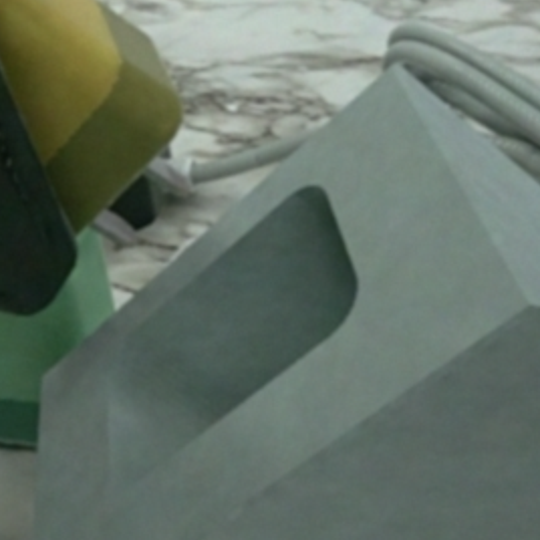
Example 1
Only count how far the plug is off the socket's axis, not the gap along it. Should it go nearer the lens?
Yes

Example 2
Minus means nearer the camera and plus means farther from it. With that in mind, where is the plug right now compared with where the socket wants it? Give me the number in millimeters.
+27.7 mm

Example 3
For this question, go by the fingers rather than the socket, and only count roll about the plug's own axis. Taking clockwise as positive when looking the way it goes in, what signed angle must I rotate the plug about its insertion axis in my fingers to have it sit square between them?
-5.9°

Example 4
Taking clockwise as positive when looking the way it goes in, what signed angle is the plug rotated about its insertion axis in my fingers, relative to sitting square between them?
5.9°

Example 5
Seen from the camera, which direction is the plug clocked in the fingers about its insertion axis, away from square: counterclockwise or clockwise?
clockwise

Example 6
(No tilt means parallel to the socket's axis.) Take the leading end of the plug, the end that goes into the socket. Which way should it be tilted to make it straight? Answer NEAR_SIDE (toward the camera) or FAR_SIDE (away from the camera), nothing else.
NEAR_SIDE

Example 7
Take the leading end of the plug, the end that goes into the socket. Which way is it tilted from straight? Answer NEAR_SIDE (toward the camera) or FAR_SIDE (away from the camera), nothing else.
FAR_SIDE

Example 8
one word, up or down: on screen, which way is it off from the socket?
up

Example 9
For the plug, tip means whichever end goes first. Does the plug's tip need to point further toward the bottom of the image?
Yes

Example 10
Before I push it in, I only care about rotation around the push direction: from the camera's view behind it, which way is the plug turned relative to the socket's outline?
Counterclockwise

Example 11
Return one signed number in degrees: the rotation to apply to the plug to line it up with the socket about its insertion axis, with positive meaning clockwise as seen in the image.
2.8

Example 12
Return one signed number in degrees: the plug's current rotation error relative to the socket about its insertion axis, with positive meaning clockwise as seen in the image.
-2.8
